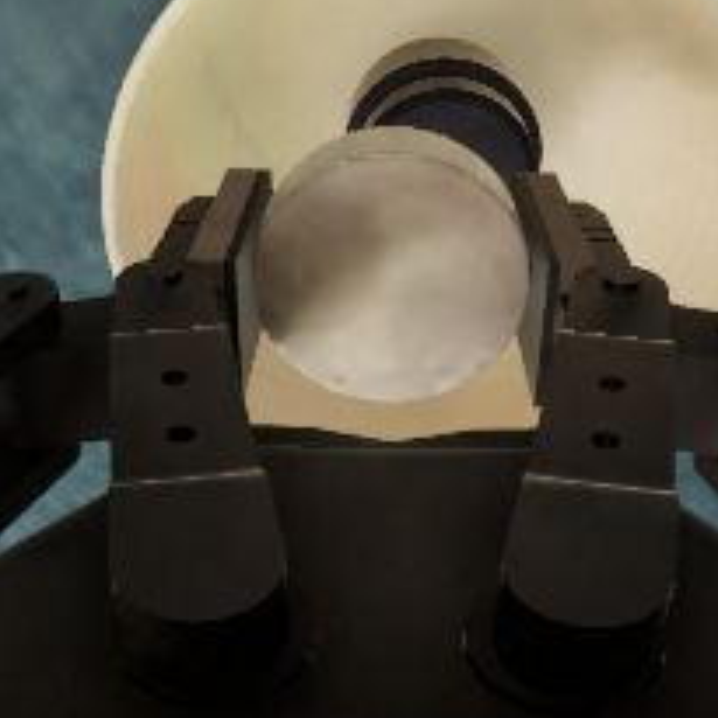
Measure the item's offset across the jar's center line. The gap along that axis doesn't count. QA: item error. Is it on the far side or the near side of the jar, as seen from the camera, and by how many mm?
Near side, 3.5 mm
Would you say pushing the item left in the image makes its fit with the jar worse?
Yes
